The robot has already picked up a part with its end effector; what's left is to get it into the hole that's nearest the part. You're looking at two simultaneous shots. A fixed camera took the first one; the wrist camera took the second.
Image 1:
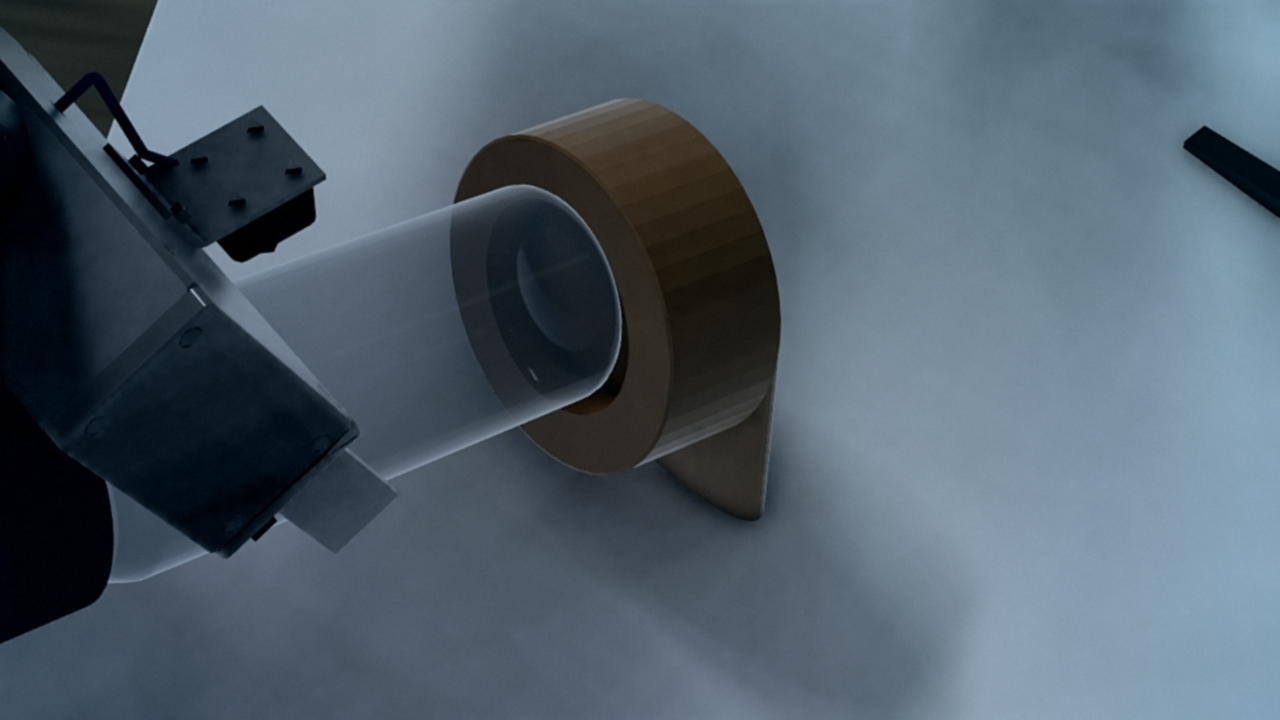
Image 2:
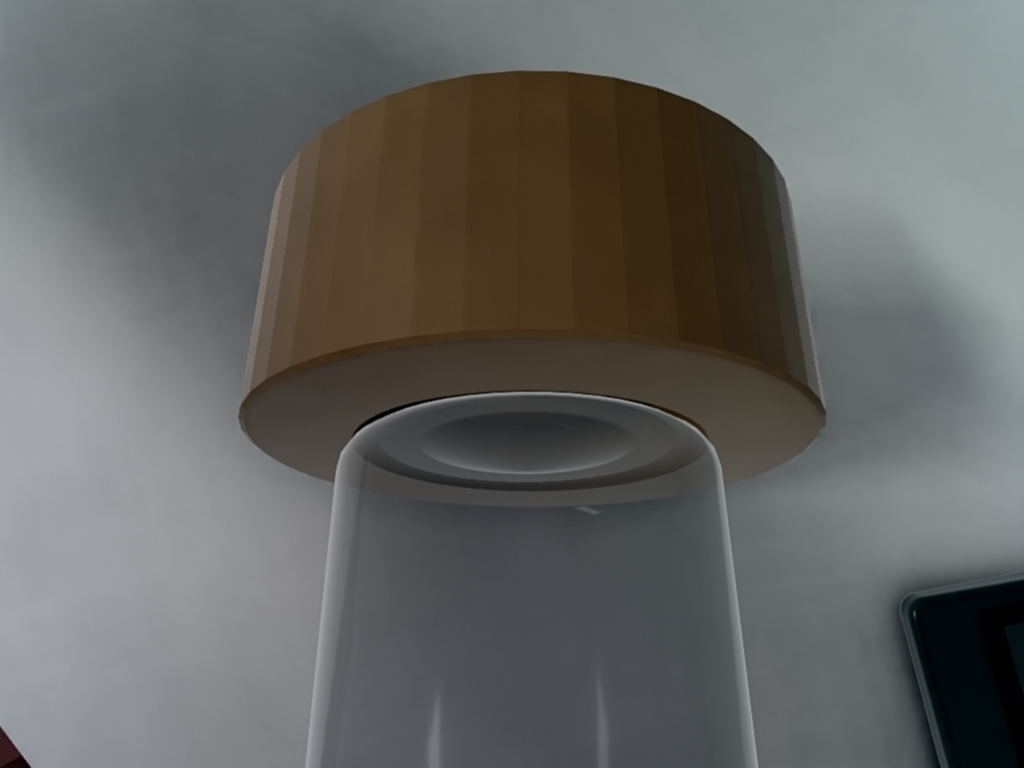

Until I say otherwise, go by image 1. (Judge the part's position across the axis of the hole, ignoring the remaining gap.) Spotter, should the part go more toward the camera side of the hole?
No

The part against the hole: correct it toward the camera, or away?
away

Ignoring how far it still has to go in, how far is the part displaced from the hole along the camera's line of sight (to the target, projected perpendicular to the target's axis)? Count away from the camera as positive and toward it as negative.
-6.3 mm

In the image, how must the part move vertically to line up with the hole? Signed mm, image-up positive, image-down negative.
-5.0 mm

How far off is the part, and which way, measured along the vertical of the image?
5.0 mm toward the top

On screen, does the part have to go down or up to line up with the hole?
Down
